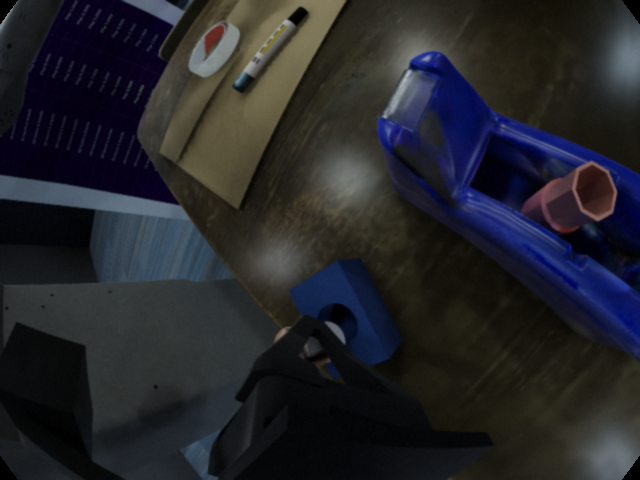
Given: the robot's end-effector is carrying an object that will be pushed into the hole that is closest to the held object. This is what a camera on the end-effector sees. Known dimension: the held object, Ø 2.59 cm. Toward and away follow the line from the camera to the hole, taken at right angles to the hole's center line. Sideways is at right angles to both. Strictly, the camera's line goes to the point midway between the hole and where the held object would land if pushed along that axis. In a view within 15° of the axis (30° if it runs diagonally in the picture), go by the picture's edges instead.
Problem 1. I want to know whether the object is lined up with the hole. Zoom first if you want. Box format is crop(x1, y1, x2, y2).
crop(280, 280, 380, 380)
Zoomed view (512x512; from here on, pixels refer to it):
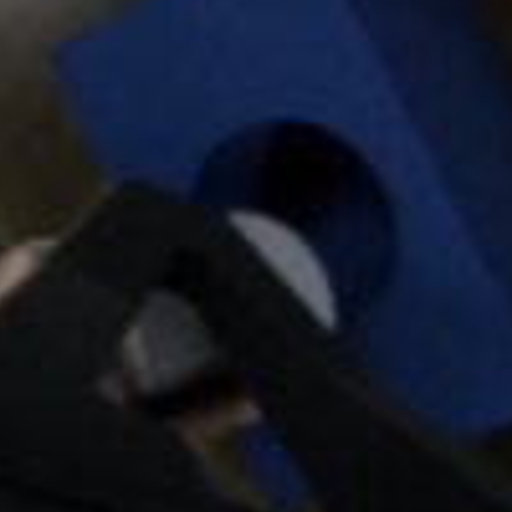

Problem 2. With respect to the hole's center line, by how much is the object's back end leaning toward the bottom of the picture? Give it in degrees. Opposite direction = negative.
-10

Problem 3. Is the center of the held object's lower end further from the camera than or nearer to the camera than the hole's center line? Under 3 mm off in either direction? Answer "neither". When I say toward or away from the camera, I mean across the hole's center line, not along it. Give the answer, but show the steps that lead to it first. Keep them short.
Leading end at (249, 313), hole at (289, 232)
Gap along the axis ≈ 9.7 mm
Pushed straight in, it lands at (284, 291)
Its miss has a component of 34.7 px further from the camera
Scale that way ≈ 6.62 px/mm
Offset = 34.7 / 6.62 = 5.2 mm
So: Further

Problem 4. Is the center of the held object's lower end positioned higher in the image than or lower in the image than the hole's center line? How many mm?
Lower, 6.4 mm
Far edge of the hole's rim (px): (205, 281)
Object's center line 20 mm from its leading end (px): (144, 340)
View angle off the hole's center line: 30°
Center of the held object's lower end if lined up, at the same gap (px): (254, 251)
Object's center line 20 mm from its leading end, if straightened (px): (166, 363)
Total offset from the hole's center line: 8.3 mm
